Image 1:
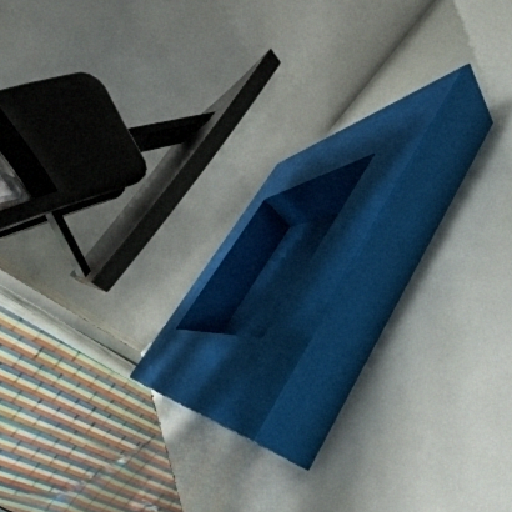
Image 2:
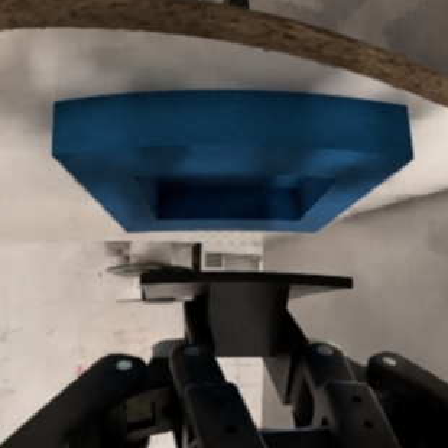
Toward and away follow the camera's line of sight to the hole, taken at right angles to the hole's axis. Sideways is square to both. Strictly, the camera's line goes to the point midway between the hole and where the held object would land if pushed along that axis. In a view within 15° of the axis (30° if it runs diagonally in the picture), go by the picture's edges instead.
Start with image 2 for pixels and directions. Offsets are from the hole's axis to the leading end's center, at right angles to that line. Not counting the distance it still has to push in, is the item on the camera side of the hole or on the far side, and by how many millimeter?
On the camera side, 9.3 mm.
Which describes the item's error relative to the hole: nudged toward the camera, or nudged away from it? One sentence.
It's nudged toward the camera.
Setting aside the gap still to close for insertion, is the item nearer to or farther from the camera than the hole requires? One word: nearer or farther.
nearer
